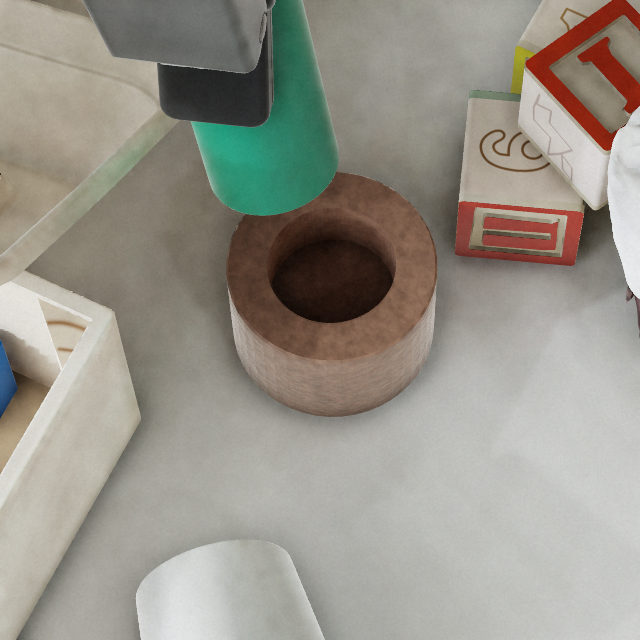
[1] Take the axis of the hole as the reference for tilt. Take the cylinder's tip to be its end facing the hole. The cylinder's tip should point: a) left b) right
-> a
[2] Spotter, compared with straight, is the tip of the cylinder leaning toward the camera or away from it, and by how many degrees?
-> Toward the camera, 15°
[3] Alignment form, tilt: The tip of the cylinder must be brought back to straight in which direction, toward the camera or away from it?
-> The tip must be brought back 15° away from the camera.
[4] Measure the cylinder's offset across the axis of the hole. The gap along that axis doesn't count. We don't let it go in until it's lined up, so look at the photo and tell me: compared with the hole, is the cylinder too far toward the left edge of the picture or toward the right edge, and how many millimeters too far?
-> Toward the left edge, 12 mm
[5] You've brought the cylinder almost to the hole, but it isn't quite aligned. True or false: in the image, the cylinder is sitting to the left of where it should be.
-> True
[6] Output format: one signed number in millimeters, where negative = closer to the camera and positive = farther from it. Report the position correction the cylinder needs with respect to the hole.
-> -1
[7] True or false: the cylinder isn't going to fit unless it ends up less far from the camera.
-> True
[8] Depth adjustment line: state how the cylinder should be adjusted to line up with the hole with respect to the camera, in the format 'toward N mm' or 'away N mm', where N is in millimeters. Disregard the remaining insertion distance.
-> toward 1 mm
